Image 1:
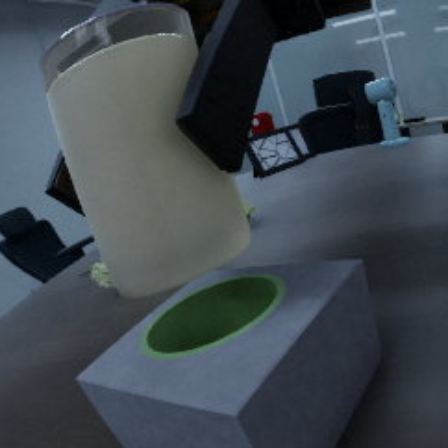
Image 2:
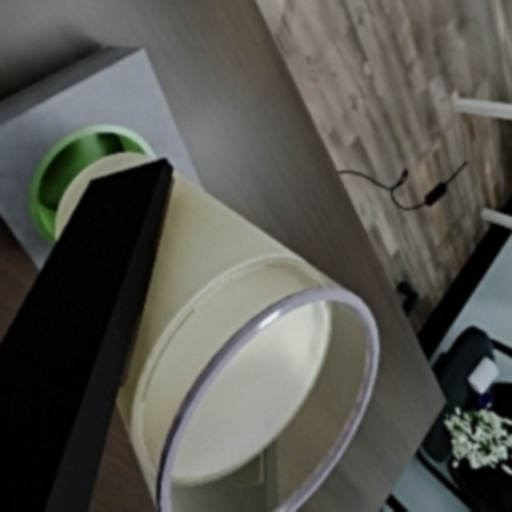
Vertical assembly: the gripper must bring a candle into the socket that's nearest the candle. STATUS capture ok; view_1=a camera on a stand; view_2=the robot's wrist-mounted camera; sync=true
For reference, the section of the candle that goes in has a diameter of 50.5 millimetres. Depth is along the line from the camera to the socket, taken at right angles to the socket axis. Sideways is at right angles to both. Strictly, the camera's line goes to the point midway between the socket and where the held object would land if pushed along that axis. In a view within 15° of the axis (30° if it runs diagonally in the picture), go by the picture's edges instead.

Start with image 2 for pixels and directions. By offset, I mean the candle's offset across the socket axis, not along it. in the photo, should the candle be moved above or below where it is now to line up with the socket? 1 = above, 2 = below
1
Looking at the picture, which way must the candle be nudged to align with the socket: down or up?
Up
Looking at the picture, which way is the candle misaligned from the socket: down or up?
Down
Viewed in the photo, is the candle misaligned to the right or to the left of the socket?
Right
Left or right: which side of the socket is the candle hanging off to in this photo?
right
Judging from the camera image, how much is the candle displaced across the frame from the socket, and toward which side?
1.5 mm toward the right
